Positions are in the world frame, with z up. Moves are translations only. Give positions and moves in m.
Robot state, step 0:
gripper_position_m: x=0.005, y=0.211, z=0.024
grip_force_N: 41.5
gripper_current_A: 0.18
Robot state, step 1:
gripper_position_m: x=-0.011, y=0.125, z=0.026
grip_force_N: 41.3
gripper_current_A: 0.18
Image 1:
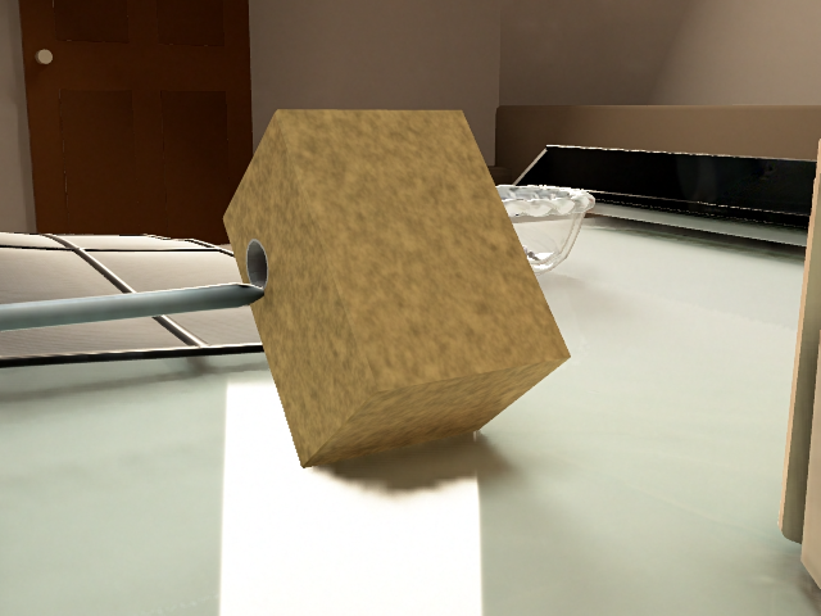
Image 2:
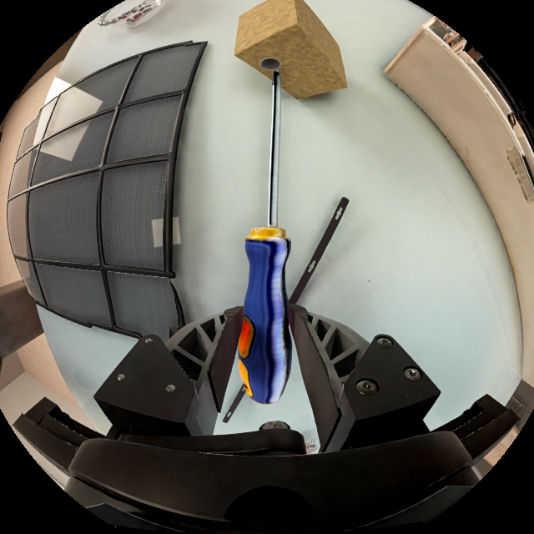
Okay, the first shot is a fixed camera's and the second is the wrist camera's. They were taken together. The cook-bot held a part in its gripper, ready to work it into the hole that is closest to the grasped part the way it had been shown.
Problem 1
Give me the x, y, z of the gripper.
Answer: x=-0.011, y=0.125, z=0.026
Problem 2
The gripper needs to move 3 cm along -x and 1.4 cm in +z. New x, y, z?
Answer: x=-0.041, y=0.125, z=0.040
